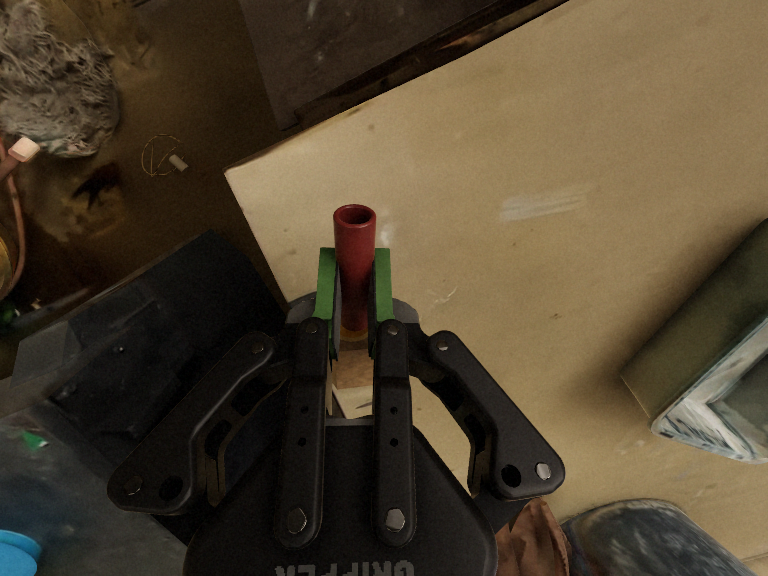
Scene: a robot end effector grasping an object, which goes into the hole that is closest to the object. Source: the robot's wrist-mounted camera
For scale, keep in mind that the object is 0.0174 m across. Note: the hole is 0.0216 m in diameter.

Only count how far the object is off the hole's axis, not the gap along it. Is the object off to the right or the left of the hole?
It's off to the right.
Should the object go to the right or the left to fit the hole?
It should go to the left.
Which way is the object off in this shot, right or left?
It's off to the right.
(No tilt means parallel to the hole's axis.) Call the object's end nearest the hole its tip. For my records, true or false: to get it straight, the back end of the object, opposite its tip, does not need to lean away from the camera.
True
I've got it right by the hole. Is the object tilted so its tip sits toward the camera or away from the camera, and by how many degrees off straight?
Tip toward the camera, 2.9°
